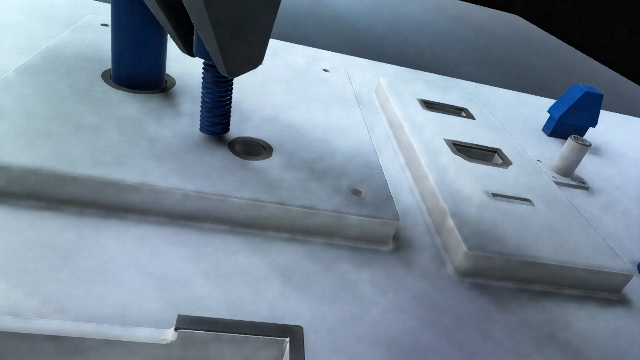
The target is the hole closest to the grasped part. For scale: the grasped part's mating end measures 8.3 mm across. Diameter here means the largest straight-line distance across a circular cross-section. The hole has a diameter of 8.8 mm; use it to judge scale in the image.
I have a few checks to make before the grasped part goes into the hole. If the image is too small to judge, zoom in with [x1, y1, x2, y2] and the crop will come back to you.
[130, 40, 320, 230]
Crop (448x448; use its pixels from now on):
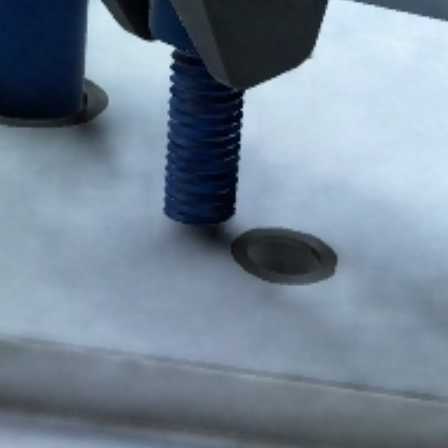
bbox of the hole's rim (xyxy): [247, 235, 321, 275]
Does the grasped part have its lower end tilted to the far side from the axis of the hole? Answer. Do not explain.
no
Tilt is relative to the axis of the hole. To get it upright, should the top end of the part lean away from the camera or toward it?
toward
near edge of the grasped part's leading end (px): [195, 226]
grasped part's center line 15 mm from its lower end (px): [207, 87]
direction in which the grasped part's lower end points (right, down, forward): [-0.18, 0.85, 0.49]
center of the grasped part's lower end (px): [199, 211]
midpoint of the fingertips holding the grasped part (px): [203, 50]
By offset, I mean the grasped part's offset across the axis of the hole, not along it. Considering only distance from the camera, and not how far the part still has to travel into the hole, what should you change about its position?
Move it closer to the camera
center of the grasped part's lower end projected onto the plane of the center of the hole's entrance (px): [197, 227]
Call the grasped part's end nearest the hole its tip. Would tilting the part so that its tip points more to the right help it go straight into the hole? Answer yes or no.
no
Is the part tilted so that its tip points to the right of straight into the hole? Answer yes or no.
yes
